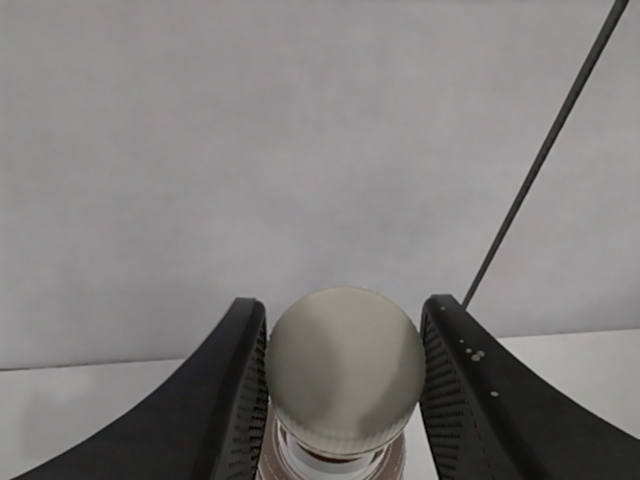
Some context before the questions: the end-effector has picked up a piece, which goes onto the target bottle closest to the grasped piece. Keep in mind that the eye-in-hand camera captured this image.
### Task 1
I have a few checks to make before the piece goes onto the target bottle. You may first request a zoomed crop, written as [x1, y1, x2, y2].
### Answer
[220, 240, 460, 480]
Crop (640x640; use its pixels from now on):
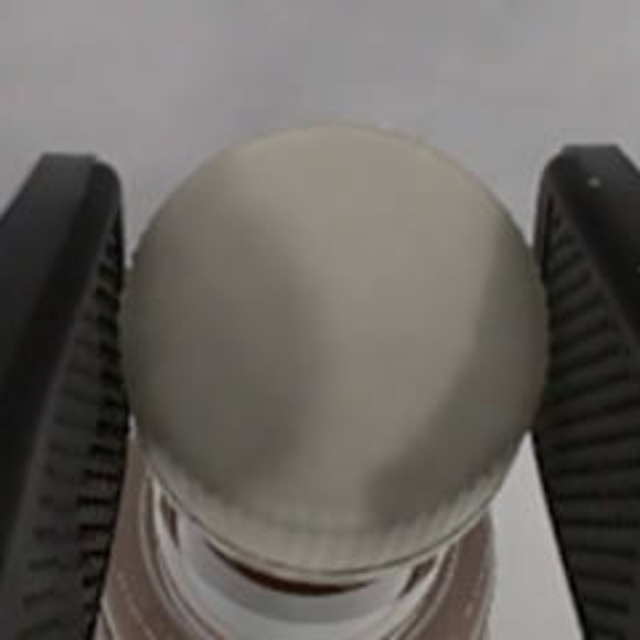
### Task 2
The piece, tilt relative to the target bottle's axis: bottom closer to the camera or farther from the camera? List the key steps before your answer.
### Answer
Bottom at (328, 376)
10 mm back along its center line: (332, 334)
If it were straight, that would be at (337, 330)
The difference has a component of 5.3 px closer to the camera
At about 12.7 px/mm, that's 5.3 / 12.7 = 0.4 mm
Its back end leans asin(0.4 / 10) = 2° that way, so its bottom points farther from the camera
Answer: Farther
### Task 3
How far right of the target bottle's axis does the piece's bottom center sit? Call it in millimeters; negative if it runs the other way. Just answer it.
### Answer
0.2
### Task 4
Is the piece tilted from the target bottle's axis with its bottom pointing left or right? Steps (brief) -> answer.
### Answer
Bottom at (328, 376)
10 mm back along its center line: (332, 334)
If it were straight, that would be at (337, 330)
The difference has a component of 4.1 px left
At about 13.44 px/mm, that's 4.1 / 13.44 = 0.3 mm
Its back end leans asin(0.3 / 10) = 2° that way, so its bottom points right
Answer: Right
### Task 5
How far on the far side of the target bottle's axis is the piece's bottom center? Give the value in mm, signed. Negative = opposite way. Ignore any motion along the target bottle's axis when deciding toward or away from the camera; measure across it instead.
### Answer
5.7
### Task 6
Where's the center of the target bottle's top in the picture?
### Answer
(310, 458)
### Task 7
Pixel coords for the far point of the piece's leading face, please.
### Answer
(362, 197)
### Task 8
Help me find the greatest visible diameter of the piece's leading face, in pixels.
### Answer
397 px
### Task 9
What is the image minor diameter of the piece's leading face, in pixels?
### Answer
385 px
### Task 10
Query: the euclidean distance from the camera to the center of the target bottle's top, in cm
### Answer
13.1 cm
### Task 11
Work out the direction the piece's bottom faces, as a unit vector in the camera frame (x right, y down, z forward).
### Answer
[0.00, 0.52, 0.86]
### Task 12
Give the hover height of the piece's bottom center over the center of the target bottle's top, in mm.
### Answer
3.3 mm
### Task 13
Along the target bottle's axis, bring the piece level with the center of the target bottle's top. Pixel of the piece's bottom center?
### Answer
(325, 390)
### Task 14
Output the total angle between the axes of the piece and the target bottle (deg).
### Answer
3 deg
